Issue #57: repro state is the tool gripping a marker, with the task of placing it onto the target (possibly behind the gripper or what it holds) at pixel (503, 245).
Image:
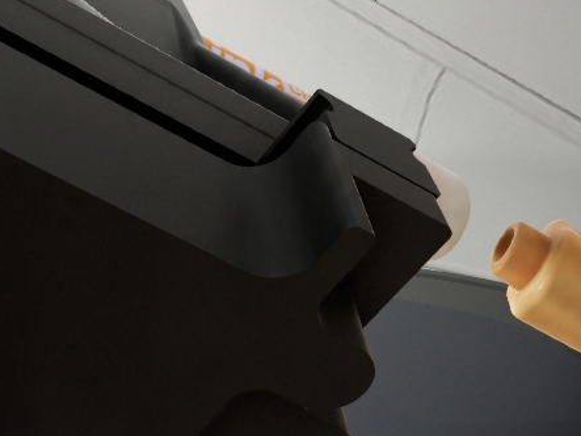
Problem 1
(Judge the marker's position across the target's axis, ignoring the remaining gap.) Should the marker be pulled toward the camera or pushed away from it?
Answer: pulled
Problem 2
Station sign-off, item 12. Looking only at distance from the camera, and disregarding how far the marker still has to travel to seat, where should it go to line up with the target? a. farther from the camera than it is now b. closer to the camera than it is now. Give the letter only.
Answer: b
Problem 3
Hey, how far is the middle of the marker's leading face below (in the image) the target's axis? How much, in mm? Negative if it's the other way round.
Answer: +2.1
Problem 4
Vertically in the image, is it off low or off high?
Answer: Low
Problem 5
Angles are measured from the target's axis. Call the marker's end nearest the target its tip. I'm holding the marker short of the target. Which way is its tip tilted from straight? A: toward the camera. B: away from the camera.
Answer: B
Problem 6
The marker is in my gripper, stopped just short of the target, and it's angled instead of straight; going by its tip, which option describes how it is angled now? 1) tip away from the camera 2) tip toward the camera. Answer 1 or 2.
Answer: 1
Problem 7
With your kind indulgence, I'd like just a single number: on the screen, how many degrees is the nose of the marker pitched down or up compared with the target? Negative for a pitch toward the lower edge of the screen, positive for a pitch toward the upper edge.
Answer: +4°
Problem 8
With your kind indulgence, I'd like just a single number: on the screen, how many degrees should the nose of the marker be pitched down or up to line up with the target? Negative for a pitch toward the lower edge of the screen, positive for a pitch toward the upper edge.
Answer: -4°
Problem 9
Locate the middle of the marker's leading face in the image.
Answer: (436,216)
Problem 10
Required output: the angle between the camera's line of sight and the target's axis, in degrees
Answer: 76 degrees
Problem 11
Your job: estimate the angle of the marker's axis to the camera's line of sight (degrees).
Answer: 52 degrees
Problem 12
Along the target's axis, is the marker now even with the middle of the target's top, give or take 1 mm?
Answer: no
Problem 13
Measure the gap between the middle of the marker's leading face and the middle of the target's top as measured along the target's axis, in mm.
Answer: 11.2 mm
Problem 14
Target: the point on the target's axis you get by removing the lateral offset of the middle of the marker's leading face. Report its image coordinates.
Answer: (446,209)
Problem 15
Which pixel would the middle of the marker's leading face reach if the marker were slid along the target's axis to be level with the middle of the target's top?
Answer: (491,251)
